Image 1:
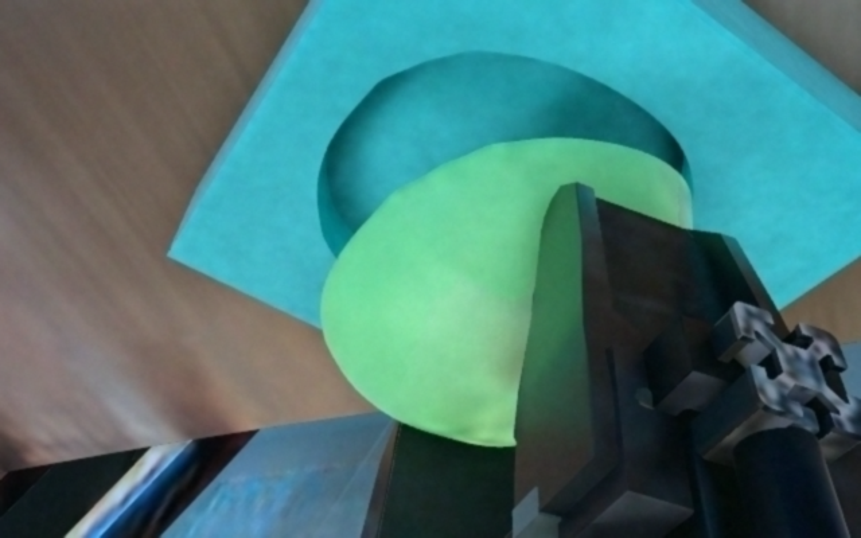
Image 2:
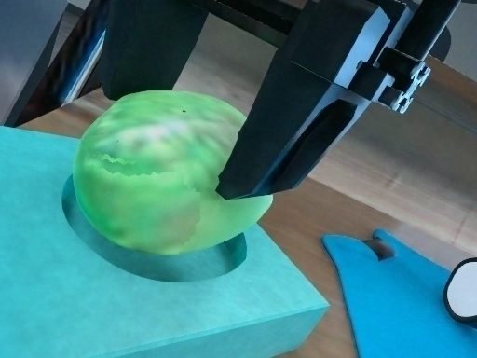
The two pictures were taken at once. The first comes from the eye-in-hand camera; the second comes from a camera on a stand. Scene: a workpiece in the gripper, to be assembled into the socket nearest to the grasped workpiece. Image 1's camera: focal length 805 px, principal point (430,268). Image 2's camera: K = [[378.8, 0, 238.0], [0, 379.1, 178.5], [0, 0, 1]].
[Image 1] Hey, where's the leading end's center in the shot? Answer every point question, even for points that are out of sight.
(505,266)
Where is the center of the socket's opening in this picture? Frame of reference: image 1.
(500,214)
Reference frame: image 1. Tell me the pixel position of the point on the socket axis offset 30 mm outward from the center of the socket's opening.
(500,336)
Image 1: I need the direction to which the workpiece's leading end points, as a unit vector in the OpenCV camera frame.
[-0.29, -0.76, 0.58]
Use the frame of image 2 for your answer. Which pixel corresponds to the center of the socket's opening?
(161,214)
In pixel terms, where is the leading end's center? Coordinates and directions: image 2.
(176,181)
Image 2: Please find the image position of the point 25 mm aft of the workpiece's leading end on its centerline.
(182,116)
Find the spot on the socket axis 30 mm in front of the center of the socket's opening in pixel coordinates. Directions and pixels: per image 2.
(195,139)
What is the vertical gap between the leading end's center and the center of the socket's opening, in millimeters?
14.3 mm
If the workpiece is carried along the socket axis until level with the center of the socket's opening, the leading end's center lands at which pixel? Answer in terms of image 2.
(160,215)
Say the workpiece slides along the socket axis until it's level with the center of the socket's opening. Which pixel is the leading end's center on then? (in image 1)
(505,213)
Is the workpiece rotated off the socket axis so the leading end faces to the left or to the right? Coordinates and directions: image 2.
right
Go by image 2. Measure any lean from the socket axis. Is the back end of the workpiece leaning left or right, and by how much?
Left, 15°
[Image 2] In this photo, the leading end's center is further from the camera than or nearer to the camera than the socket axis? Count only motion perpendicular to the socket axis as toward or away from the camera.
nearer
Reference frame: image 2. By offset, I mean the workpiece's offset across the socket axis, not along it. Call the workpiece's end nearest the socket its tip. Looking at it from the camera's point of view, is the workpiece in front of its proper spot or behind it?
front
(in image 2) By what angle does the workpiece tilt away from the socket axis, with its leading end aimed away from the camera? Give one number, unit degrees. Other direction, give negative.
17
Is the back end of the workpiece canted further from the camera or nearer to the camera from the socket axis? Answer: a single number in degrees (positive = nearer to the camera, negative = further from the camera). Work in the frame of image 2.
17
